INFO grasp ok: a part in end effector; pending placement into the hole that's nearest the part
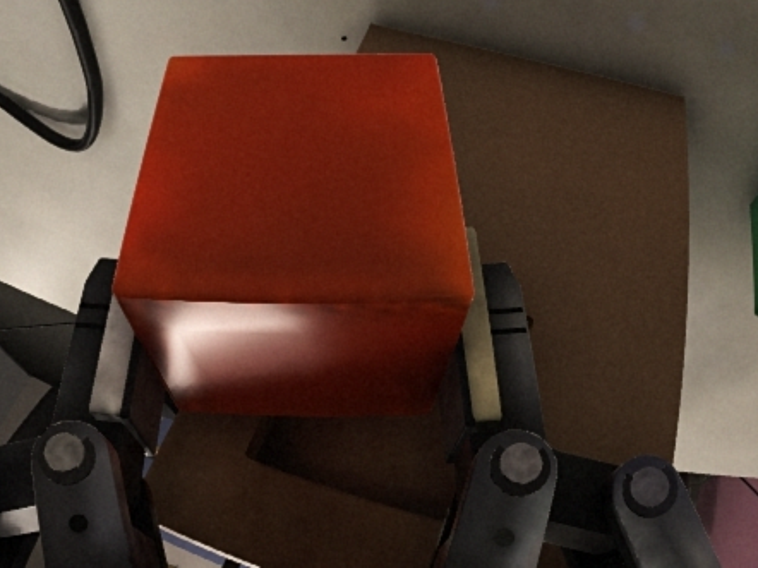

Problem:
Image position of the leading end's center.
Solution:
[306, 307]

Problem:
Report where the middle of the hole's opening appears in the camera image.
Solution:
[399, 388]

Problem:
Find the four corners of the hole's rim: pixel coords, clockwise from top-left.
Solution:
[329, 261], [534, 317], [480, 530], [243, 456]

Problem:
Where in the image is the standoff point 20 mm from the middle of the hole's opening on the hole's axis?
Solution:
[408, 356]

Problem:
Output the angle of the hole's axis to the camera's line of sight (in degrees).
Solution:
20

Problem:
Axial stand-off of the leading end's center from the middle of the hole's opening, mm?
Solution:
16.8 mm

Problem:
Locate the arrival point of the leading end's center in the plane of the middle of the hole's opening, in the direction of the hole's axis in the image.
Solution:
[308, 338]

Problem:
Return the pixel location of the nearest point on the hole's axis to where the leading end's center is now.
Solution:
[406, 362]

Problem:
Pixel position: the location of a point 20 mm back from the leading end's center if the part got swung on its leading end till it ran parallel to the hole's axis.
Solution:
[302, 260]

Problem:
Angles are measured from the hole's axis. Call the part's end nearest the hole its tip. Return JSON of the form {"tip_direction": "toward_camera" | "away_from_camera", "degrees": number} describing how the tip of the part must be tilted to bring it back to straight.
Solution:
{"tip_direction": "away_from_camera", "degrees": 2}

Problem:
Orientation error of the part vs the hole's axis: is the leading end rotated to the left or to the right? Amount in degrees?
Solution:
0 deg

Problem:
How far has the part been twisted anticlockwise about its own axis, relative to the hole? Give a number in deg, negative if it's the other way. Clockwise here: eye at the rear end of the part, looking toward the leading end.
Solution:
+20

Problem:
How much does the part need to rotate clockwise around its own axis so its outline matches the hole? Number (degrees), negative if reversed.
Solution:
+20

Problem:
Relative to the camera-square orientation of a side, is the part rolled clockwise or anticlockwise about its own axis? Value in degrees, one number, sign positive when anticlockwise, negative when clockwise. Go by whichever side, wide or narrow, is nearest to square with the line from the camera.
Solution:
-5

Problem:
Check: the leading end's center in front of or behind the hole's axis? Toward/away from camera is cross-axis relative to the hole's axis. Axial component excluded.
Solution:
Behind

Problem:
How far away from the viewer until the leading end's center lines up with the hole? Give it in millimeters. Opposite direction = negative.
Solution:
-11.3

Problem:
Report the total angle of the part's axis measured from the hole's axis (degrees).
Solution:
2
